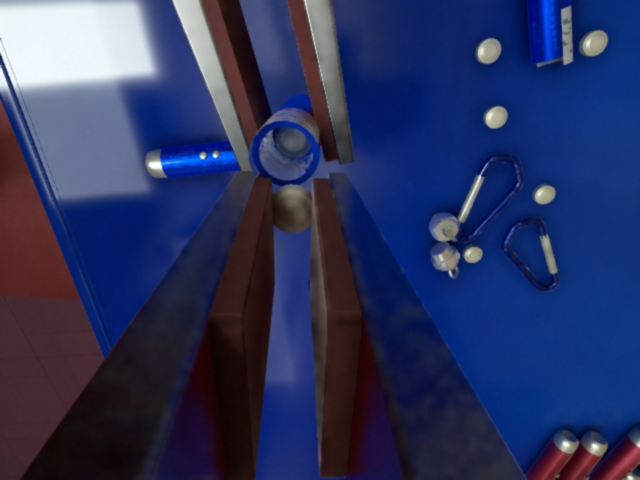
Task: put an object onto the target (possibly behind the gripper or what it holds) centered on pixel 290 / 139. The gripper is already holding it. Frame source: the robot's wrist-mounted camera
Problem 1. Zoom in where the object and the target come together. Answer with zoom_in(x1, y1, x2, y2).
zoom_in(200, 80, 360, 240)
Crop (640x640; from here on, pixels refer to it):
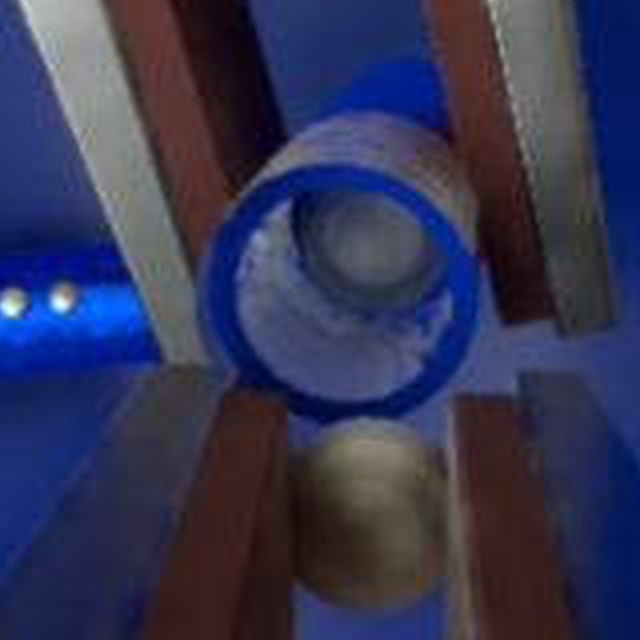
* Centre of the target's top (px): [363, 238]
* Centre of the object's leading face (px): [370, 504]
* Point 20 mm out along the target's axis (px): [314, 326]
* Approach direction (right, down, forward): [0.04, -0.43, 0.90]
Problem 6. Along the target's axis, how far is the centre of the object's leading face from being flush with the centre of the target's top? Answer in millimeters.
Unclear when looking along the axis: about 9 to 20 mm. A look from the side would help.
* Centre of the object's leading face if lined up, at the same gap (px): [323, 311]
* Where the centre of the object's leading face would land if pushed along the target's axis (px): [400, 401]
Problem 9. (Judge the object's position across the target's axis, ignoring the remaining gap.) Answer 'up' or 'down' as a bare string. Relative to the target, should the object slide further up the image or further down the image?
up
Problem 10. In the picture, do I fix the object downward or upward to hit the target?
Fix it upward in the picture.
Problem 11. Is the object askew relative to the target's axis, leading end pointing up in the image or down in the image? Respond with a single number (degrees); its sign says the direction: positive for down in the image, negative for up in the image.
-0.2
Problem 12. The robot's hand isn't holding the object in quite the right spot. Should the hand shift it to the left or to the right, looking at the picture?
It should shift it to the left.
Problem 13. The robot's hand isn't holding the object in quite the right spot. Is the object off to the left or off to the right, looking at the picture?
It's off to the right.
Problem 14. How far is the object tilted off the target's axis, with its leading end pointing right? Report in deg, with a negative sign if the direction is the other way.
-4.5
